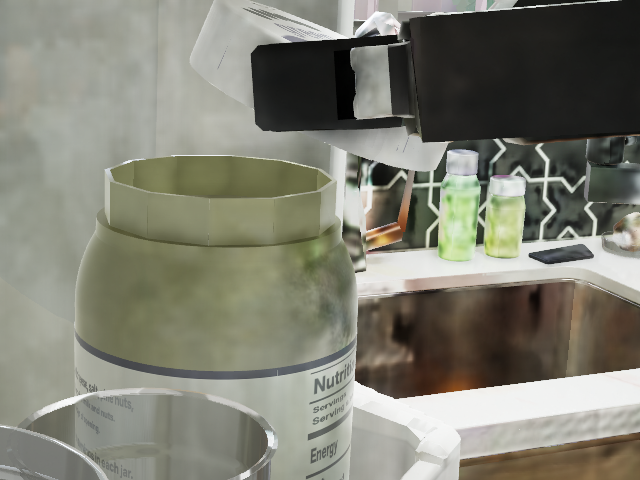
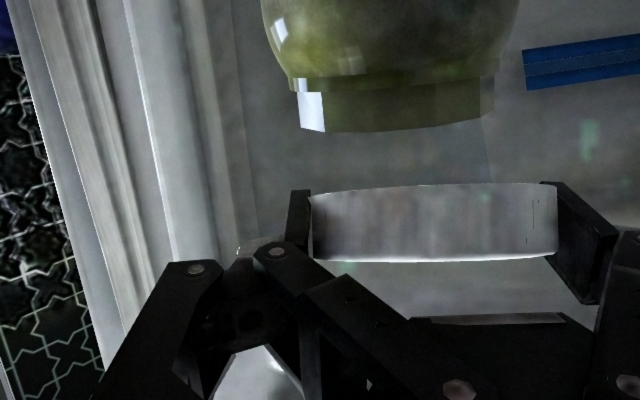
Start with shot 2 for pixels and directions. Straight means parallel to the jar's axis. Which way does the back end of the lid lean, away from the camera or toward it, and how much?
Toward the camera, 22 degrees.

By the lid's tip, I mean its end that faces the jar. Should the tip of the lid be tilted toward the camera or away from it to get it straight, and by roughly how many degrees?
Toward the camera, 22°

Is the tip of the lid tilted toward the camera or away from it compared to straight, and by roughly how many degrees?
Away from the camera, 22°

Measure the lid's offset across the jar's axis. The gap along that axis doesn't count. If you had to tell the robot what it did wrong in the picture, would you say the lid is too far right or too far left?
I'd say it's too far right.

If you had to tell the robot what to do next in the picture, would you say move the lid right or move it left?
I'd say move it left.

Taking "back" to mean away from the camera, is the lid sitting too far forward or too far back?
too far forward
